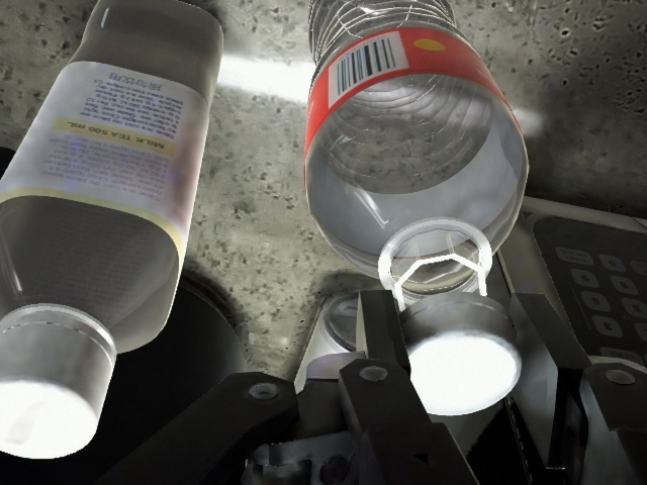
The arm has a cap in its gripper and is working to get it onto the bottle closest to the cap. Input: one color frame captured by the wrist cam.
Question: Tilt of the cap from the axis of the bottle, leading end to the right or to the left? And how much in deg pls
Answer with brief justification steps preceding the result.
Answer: Leading end at (449, 337)
10 mm back along its center line: (456, 371)
If it were straight, that would be at (457, 371)
The difference has a component of 1.1 px to the left
At about 4.76 px/mm, that's 1.1 / 4.76 = 0.2 mm
Its rear end leans asin(0.2 / 10) = 1° that way, so its leading end points to the right
Answer: right, 1°
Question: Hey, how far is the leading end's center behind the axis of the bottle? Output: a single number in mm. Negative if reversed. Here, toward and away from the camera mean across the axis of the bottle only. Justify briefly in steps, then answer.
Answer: Leading end at (449, 337), bottle at (441, 290)
Gap along the axis ≈ 17.8 mm
Pushed straight on, it lands at (437, 284)
Its miss has a component of 6.6 px toward the viewer
Scale that way ≈ 3.04 px/mm
Offset = 6.6 / 3.04 = 2.2 mm
Answer: -2.2
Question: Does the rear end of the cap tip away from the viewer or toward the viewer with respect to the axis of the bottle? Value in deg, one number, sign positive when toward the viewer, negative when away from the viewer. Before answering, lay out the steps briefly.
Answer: Leading end at (449, 337)
10 mm back along its center line: (456, 371)
If it were straight, that would be at (457, 371)
The difference has a component of 0.3 px toward the viewer
At about 3.14 px/mm, that's 0.3 / 3.14 = 0.1 mm
Its rear end leans asin(0.1 / 10) = 1° that way, so its leading end points away from the viewer
Answer: 1
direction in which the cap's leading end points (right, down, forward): [-0.01, -0.61, 0.79]
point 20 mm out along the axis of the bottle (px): (455, 350)
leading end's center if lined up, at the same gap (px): (454, 343)
